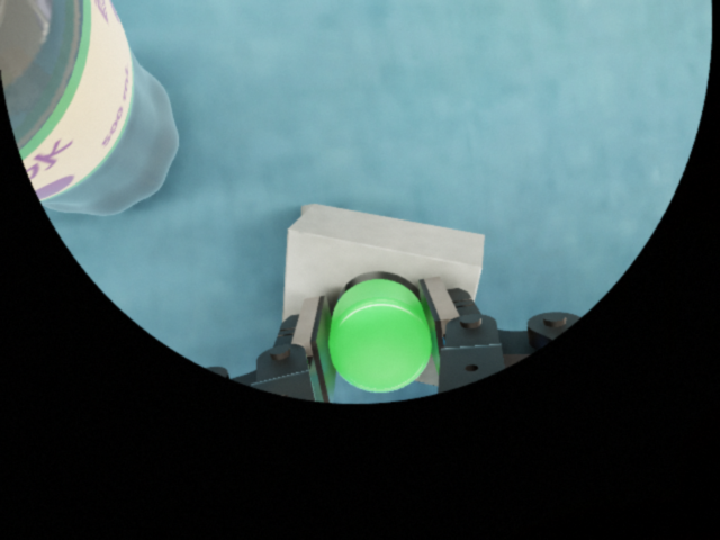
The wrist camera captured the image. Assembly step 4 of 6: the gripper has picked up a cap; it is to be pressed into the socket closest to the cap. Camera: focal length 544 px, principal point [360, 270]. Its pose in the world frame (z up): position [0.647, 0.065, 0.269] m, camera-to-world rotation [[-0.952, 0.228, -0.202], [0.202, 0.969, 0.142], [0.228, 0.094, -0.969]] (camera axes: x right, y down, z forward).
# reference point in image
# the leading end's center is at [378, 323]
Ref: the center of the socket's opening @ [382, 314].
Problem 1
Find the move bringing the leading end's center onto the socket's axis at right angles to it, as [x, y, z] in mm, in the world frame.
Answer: [0.1, 0.1, -0.1]
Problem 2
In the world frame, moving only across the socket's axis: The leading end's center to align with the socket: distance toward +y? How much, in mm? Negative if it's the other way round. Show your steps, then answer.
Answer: Move to the right ≈ 0.0 mm, along [-0.78, 0.54, 0.31]
Move away from the viewer ≈ 0.2 mm, along [0.39, 0.81, -0.43]
y: 0.0 × 0.54 + 0.2 × 0.81 = 0.2 mm
So: 0.2
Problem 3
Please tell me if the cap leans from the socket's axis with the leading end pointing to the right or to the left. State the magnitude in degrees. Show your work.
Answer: Leading end at [378, 323]
10 mm back along its center line: [379, 336]
If it were straight, that would be at [372, 339]
The difference has a component of 5.4 px to the right
At about 3.23 px/mm, that's 5.4 / 3.23 = 1.7 mm
Its tail end leans asin(1.7 / 10) = 10° that way, so its leading end points to the left
So: 10 degrees left
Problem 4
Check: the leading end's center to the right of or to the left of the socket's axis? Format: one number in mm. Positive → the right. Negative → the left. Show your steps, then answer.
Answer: Leading end at [378, 323], socket at [382, 314]
Gap along the axis ≈ 6.7 mm
Pushed straight in, it lands at [382, 314]
Its miss has a component of 0.1 px to the right
Scale that way ≈ 2.96 px/mm
Offset = 0.1 / 2.96 = 0.0 mm
So: 0.0
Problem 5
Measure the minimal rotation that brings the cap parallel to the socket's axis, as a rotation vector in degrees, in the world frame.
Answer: [-5, 14, -1]
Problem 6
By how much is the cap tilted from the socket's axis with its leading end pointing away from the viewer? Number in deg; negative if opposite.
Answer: 11
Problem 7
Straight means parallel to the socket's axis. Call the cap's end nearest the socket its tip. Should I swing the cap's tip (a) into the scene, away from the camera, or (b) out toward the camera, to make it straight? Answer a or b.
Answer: b
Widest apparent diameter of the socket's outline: 95 px
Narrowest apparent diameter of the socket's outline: 82 px
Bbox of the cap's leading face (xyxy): [332, 279, 425, 366]
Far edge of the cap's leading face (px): [363, 364]
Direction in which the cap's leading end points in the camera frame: [0.01, -0.28, 0.96]
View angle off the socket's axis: 30 degrees
